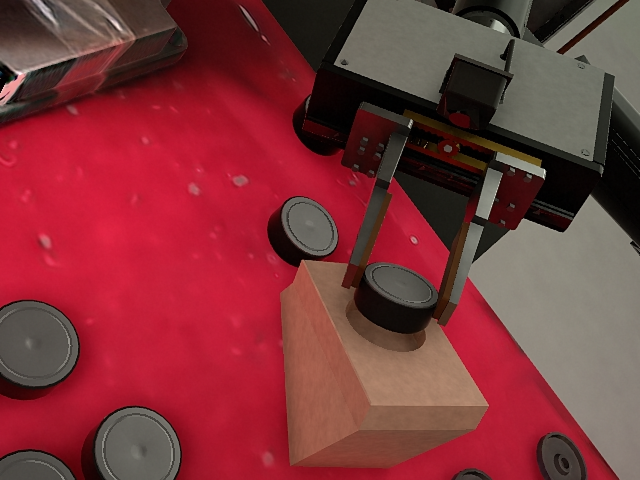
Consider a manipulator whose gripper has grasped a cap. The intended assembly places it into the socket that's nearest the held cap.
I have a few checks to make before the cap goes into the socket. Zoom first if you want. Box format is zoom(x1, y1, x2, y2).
zoom(320, 230, 490, 400)
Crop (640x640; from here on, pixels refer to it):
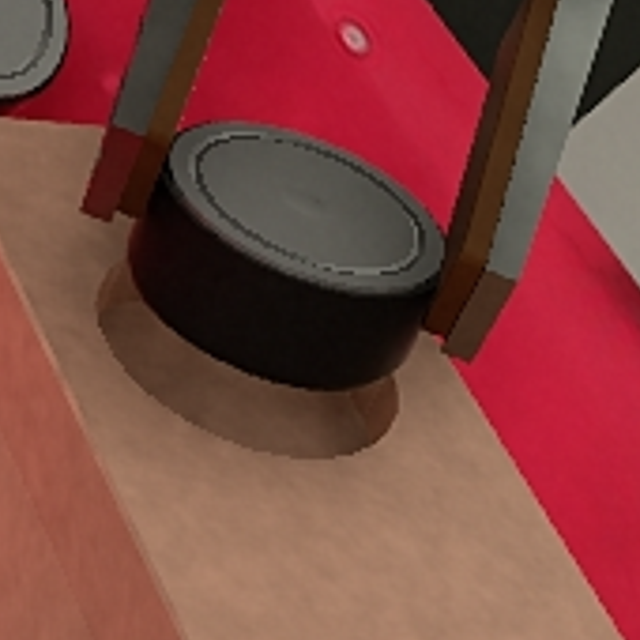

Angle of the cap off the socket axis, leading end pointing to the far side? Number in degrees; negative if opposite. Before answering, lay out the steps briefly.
If it were straight, the cap would be seen about 58° from end-on
It's seen about 62° from end-on
Its tail end leans 62 - 58 = 4° to the far side, so its leading end points to the near side
Answer: -4

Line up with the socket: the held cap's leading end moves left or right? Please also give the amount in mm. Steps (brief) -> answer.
Leading end at (264, 302), socket at (247, 348)
Gap along the axis ≈ 6.4 mm
Pushed straight in, it lands at (244, 345)
Its miss has a component of 4.2 px left
Scale that way ≈ 8.75 px/mm
Offset = 4.2 / 8.75 = 0.5 mm
Answer: 0.5 mm right
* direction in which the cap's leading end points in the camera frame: [-0.31, 0.85, 0.43]
